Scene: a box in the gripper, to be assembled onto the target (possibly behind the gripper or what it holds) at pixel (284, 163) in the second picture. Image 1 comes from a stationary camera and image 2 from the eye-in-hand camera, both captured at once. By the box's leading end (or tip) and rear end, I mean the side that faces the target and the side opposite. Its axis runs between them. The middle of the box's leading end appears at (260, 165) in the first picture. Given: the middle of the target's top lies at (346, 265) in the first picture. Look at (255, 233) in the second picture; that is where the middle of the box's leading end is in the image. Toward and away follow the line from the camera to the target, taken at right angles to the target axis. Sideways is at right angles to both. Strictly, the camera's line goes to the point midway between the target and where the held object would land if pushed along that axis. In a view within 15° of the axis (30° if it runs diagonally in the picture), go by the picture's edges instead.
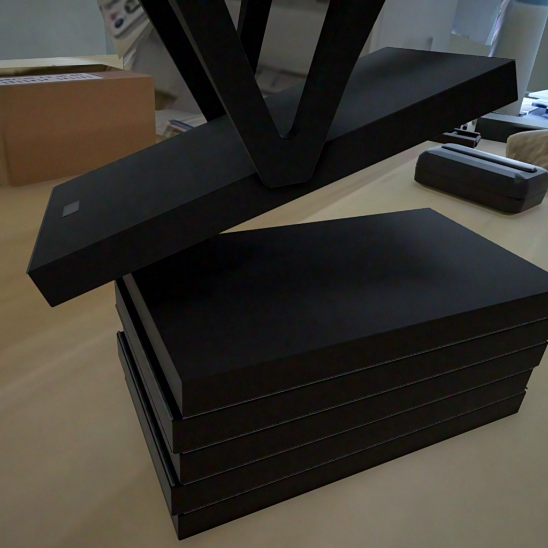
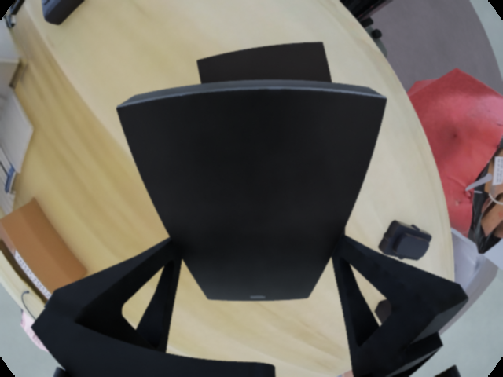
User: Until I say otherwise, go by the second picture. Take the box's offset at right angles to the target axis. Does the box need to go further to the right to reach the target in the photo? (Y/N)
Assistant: Y
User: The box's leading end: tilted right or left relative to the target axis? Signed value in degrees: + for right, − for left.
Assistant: 10
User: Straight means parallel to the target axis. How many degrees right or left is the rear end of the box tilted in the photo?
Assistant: 10° left.
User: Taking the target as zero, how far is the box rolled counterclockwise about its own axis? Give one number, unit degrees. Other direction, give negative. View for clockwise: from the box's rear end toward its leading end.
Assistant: -9
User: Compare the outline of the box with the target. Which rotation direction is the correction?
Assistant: Counterclockwise
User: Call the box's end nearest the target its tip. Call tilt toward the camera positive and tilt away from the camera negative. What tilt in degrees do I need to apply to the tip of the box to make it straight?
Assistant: -21°
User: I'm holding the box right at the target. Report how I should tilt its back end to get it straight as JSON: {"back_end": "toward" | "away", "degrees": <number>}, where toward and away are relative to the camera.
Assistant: {"back_end": "toward", "degrees": 21}
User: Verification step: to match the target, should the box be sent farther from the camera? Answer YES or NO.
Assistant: NO
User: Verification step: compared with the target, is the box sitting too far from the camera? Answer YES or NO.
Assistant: YES
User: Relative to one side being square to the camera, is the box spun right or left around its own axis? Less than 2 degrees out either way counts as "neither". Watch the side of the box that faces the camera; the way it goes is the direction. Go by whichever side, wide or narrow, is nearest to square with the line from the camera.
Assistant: neither
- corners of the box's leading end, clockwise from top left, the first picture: (69, 213), (391, 75), (519, 100), (51, 309)
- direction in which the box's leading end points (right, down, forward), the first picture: [0.32, 0.80, 0.51]
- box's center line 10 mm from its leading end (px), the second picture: (255, 248)
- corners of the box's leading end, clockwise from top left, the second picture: (133, 95), (369, 86), (306, 284), (209, 286)
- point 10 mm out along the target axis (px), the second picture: (287, 166)
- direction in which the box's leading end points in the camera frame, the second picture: [0.01, -0.66, 0.76]
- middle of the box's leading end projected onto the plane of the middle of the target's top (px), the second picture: (253, 208)
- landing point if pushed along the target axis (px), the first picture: (254, 245)
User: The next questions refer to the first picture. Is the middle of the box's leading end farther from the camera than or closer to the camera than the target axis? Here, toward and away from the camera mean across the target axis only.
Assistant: farther
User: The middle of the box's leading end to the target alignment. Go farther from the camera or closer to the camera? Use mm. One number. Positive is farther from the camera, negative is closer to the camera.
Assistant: -8.6
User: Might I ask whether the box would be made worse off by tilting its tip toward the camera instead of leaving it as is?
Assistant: No
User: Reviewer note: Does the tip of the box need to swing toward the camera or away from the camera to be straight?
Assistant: The tip needs to swing 6° toward the camera.
